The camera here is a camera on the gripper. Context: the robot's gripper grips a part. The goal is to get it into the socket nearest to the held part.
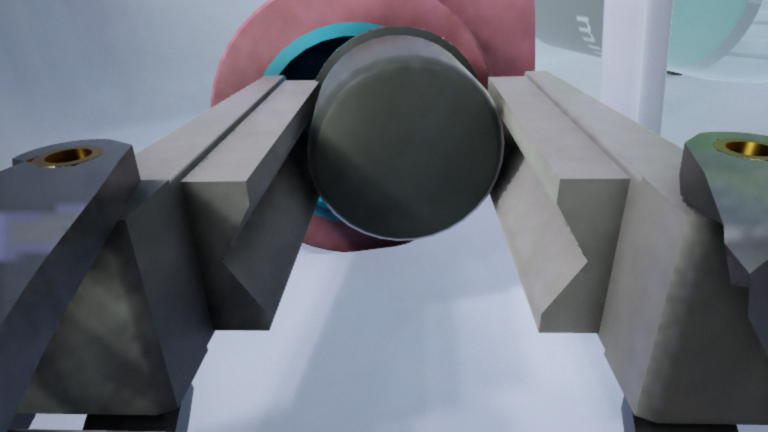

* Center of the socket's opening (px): [356, 131]
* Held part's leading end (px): [396, 116]
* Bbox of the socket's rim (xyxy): [263, 36, 447, 212]
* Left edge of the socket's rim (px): [265, 142]
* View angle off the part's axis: 17 degrees
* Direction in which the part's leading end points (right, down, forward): [-0.06, -0.46, 0.89]
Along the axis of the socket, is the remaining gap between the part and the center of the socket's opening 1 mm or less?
No
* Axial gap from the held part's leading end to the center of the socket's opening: 0.47 cm
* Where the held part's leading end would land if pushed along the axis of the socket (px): [394, 110]
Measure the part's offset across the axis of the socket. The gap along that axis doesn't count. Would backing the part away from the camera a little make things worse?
No
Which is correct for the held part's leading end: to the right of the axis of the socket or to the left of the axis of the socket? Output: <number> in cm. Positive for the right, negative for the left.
0.93
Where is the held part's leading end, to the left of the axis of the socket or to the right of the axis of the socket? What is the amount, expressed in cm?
Right, 0.93 cm
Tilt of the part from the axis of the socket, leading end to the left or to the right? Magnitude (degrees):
0 degrees
